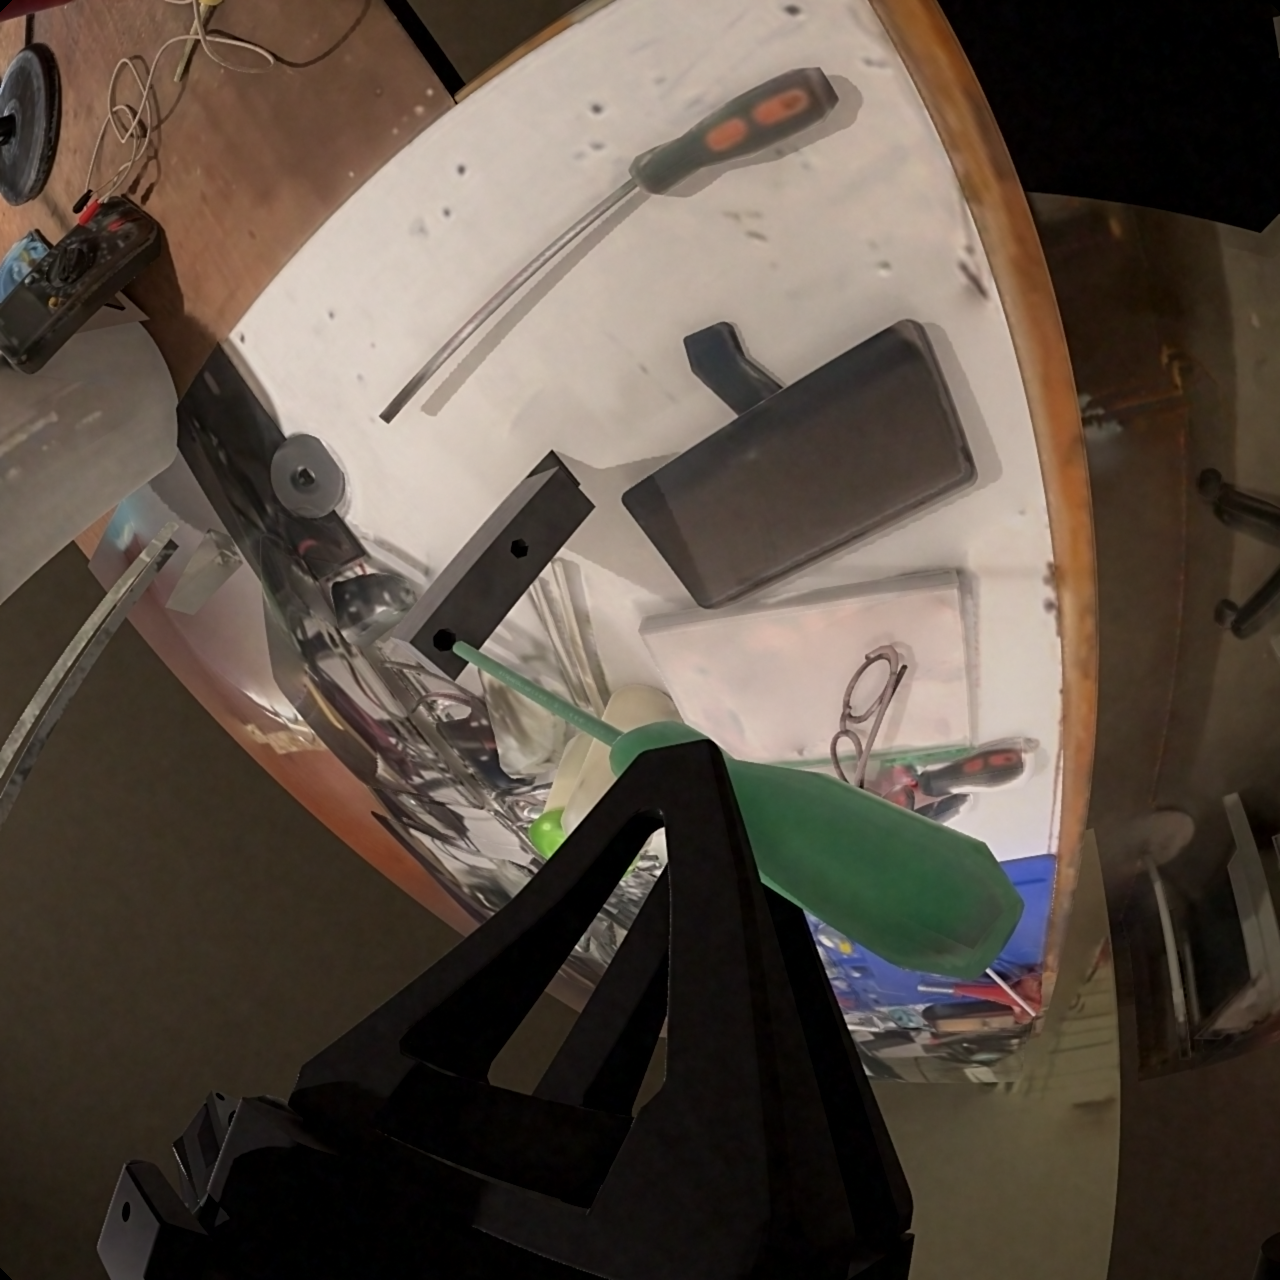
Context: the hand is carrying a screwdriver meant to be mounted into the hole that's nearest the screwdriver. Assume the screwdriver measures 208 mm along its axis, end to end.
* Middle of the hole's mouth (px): (444, 639)
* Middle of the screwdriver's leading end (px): (458, 647)
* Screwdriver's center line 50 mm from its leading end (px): (505, 676)
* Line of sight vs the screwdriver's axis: 20 degrees
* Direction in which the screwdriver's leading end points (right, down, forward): [-0.56, -0.18, 0.81]
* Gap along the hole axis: 14 mm
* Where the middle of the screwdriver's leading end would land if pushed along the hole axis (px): (448, 644)
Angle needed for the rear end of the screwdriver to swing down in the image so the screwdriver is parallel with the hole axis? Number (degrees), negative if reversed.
-6
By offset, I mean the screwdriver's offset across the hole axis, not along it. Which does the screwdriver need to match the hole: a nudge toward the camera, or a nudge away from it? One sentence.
It needs a nudge toward the camera.
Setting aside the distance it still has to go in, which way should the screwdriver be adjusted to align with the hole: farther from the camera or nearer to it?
Nearer
